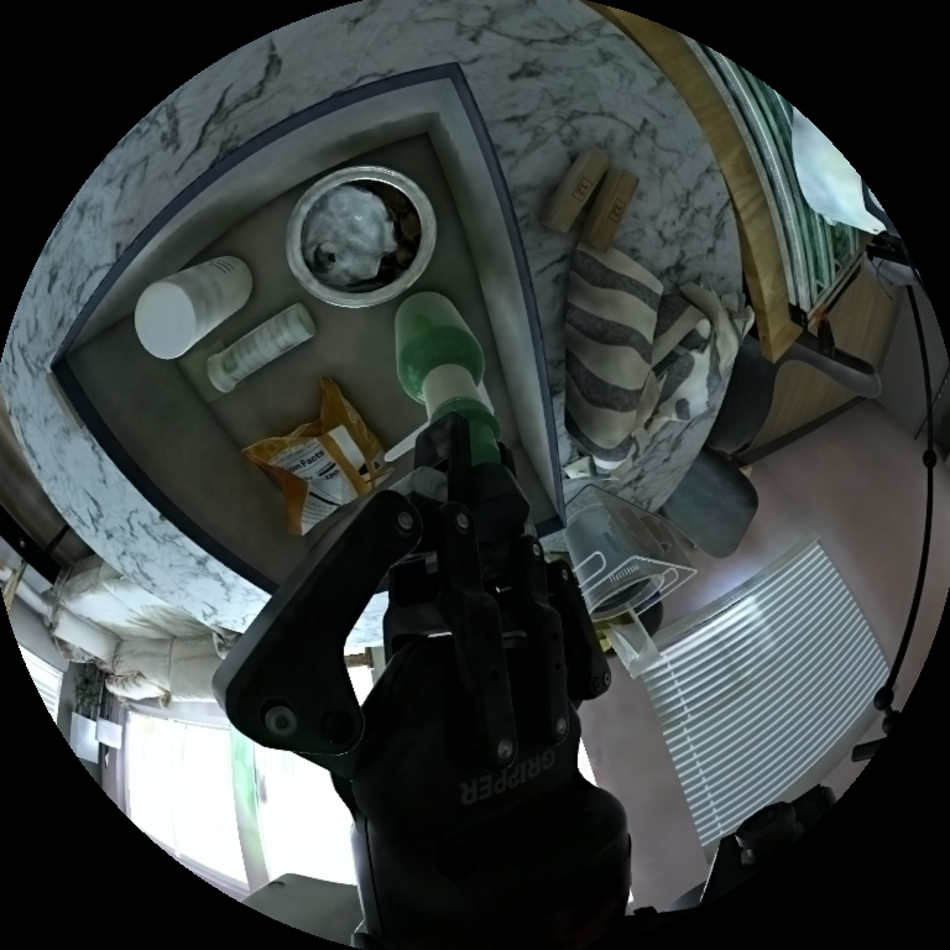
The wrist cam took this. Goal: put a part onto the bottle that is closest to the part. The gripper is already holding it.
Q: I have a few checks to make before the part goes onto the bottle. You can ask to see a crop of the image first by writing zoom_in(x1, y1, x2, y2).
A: zoom_in(400, 410, 540, 550)
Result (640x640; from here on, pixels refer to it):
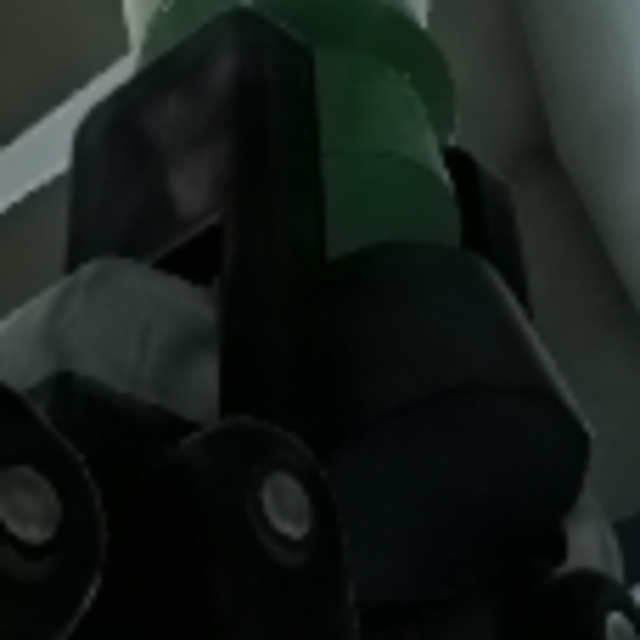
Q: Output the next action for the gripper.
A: Swing the part's back end 4° left, pivoting on its leading end. Move the part 2 mm closer to the camera. Then push it straight on.
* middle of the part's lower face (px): (374,356)
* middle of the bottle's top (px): (338,253)
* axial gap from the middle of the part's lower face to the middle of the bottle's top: 9 mm
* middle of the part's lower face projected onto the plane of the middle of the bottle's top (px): (346,273)
